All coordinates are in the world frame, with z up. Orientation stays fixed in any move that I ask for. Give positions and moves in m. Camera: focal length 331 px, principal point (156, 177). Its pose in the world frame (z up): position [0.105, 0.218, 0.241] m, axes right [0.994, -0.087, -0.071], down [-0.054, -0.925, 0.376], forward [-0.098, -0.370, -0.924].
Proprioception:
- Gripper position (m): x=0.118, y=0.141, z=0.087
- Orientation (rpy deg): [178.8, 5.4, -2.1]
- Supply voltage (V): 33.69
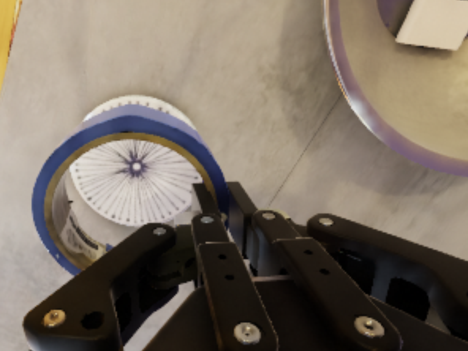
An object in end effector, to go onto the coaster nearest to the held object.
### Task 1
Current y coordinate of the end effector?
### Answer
0.141
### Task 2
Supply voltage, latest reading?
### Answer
33.69 V
